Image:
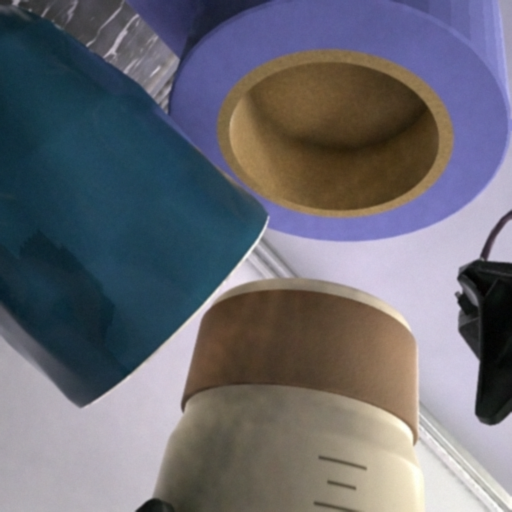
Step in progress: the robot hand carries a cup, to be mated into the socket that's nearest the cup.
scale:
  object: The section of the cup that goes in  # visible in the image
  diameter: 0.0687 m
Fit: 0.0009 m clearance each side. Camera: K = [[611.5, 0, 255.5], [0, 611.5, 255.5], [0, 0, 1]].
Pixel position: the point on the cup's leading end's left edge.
[210, 314]

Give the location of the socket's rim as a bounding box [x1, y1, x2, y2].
[230, 61, 438, 210]

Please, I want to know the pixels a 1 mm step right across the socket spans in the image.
2.9

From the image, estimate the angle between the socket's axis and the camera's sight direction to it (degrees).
46

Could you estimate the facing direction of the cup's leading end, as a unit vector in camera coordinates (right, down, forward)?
[0.15, -0.84, 0.53]

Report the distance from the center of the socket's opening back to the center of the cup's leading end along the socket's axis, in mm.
58.5

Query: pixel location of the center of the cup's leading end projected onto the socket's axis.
[313, 293]

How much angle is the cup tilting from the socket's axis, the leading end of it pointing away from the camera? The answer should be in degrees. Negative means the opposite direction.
-1

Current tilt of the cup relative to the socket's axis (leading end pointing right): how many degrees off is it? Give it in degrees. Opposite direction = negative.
0

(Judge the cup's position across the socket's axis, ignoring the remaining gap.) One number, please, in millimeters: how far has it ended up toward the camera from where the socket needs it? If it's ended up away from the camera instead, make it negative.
-21.4 mm

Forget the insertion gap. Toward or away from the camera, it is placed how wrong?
Too far away from the camera
